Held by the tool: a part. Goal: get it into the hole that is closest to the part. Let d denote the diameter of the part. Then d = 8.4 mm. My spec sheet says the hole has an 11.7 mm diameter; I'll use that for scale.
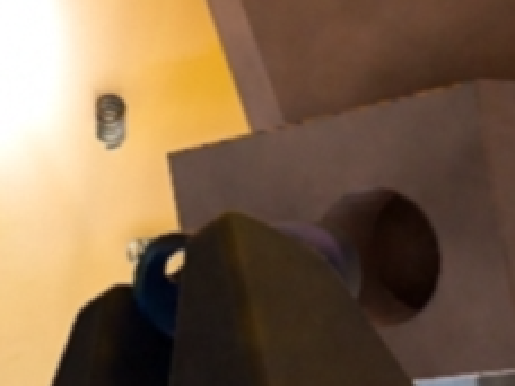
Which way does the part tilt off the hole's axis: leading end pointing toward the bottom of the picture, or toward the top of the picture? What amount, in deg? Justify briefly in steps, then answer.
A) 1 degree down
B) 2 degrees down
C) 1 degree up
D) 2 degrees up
Leading end at (320, 271)
10 mm back along its center line: (245, 282)
If it were straight, that would be at (255, 284)
The difference has a component of 3.7 px toward the top of the picture
At about 13.27 px/mm, that's 3.7 / 13.27 = 0.3 mm
Its tail end leans asin(0.3 / 10) = 2° that way, so its leading end points toward the bottom of the picture
Answer: B
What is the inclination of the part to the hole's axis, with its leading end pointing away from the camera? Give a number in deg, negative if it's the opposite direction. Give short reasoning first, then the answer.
If it were straight, the part would be seen about 30° from end-on
It's seen about 35° from end-on
Its tail end leans 35 - 30 = 5° further from the camera, so its leading end points nearer to the camera
Answer: -5
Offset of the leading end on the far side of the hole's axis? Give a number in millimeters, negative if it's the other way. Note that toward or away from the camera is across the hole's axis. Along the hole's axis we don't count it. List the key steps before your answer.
Leading end at (320, 271), hole at (375, 257)
Gap along the axis ≈ 4.9 mm
Pushed straight in, it lands at (349, 266)
Its miss has a component of 27.2 px further from the camera
Scale that way ≈ 10.59 px/mm
Offset = 27.2 / 10.59 = 2.6 mm
Answer: +2.6
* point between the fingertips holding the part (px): (203, 284)
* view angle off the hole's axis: 28 degrees
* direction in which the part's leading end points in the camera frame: [0.63, -0.06, 0.77]
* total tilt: 5 degrees
